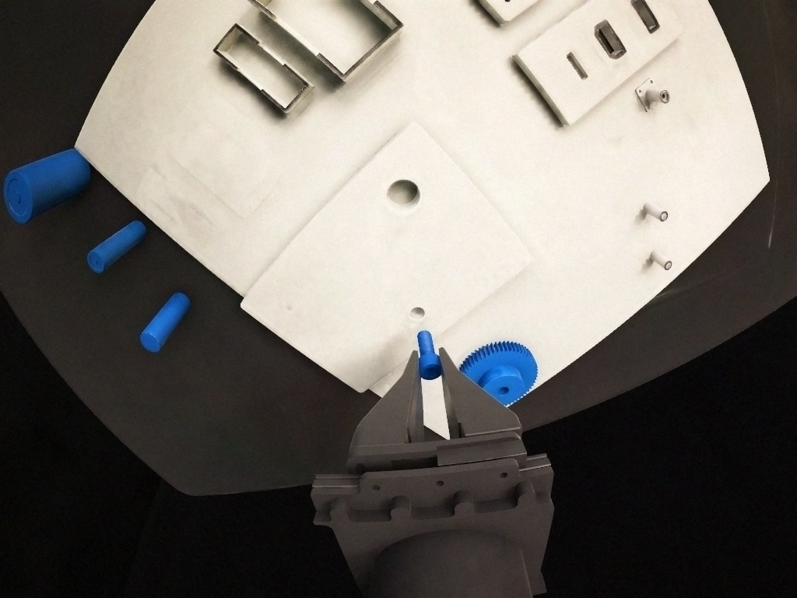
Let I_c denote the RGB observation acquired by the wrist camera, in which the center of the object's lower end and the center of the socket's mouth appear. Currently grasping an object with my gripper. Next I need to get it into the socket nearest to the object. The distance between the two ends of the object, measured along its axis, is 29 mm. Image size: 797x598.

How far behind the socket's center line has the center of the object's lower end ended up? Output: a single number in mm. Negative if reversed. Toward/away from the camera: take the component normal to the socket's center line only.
+3
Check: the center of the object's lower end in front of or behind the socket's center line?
behind
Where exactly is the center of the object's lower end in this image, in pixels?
(424, 335)
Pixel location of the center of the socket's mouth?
(417, 313)
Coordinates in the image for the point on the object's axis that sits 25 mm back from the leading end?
(430, 367)
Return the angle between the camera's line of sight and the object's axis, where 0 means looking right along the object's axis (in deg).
43 degrees
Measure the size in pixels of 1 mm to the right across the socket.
1.6
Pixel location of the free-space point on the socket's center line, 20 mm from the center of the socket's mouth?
(420, 333)
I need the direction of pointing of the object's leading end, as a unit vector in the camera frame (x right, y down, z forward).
[-0.07, -0.59, 0.81]
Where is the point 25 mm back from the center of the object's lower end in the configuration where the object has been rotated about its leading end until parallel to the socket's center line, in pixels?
(429, 364)
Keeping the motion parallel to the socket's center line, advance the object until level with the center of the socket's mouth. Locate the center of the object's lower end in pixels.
(421, 317)
